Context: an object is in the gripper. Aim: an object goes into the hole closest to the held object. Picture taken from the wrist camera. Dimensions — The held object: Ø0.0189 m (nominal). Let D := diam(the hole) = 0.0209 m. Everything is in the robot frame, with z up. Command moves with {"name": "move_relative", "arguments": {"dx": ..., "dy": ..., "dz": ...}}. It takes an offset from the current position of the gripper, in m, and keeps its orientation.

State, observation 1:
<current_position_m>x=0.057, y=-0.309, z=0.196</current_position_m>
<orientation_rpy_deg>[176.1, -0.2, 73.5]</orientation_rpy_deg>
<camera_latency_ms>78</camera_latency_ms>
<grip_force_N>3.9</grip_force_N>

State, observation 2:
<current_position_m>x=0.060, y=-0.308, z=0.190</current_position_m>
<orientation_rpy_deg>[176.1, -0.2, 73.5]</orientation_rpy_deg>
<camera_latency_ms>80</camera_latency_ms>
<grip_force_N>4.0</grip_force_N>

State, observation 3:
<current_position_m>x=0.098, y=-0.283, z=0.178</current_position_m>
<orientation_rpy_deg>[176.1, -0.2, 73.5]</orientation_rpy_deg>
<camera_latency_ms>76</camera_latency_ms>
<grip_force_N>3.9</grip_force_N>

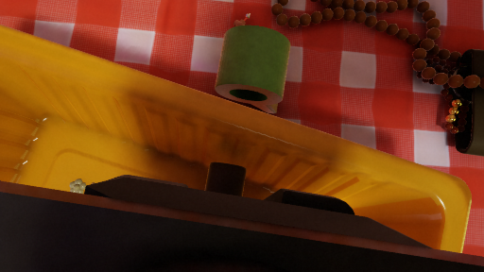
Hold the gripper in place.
{"name": "move_relative", "arguments": {"dx": 0.000, "dy": 0.000, "dz": 0.000}}
